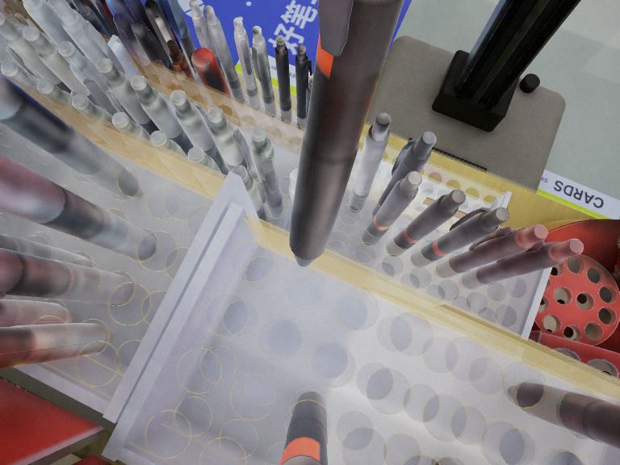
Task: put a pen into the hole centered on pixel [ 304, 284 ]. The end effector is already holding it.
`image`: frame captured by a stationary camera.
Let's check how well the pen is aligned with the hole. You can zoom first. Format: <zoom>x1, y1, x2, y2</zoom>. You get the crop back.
<zoom>240, 190, 380, 330</zoom>
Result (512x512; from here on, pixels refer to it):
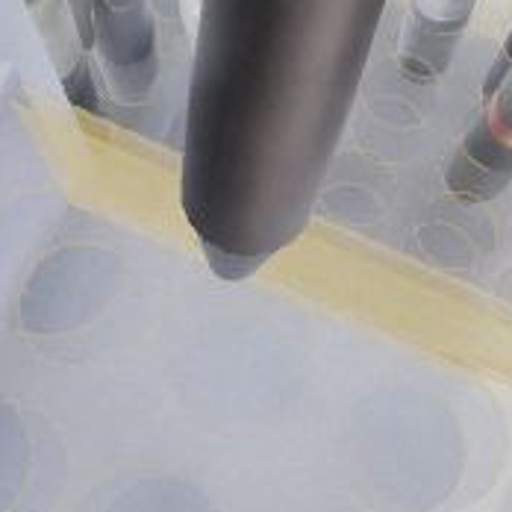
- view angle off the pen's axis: 23.5°
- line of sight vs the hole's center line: 7.0°
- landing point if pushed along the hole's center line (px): [231, 267]

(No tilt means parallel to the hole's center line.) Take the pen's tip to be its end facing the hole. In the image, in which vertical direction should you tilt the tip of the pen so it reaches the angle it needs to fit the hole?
Up
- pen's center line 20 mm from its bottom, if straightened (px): [230, 214]

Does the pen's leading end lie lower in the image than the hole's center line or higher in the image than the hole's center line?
higher

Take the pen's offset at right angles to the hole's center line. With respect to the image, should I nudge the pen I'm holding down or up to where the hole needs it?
down

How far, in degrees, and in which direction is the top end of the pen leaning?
5.3° to the right

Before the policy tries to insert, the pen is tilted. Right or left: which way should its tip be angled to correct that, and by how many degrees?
Right, 5.3 degrees
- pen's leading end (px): [231, 263]
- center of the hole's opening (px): [236, 346]
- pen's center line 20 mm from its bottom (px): [256, 153]

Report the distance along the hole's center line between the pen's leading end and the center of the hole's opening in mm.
Hard to tell from nearly end-on: about 0 to 15 mm. A side view would settle it.
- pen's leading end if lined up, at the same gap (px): [236, 342]
